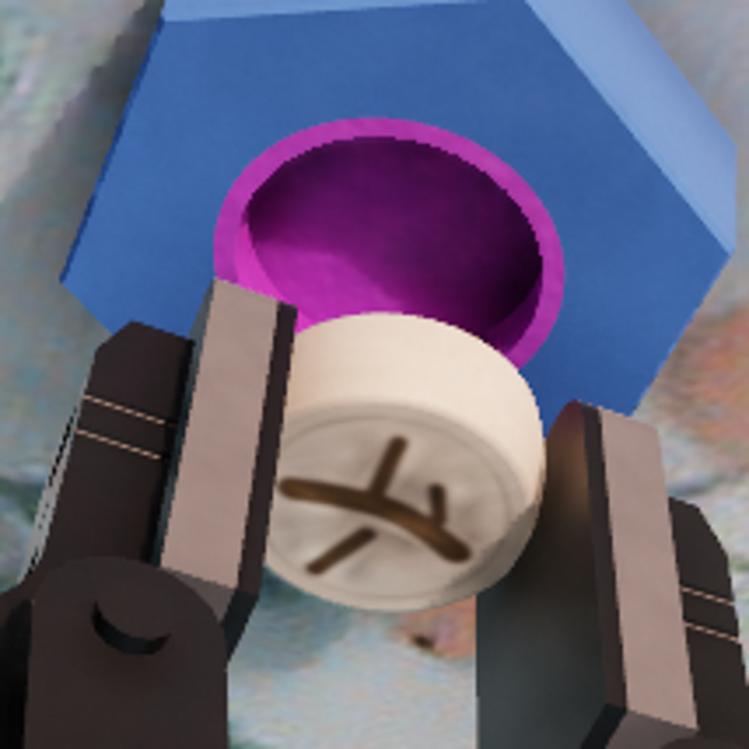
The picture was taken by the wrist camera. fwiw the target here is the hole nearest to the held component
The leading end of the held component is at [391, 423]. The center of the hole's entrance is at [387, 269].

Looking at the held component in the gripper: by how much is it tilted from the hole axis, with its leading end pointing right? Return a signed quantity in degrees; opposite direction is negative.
-3
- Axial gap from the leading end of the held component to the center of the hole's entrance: 13 mm
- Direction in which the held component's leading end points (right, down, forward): [0.06, -0.65, 0.75]
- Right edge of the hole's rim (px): [539, 301]
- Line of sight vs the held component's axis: 43°
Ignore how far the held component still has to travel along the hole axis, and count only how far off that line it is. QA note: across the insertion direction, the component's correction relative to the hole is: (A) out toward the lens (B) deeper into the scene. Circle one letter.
A
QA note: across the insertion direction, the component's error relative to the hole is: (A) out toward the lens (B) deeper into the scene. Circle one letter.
B
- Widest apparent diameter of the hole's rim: 310 px
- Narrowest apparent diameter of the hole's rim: 249 px
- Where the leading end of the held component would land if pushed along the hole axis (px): [411, 326]
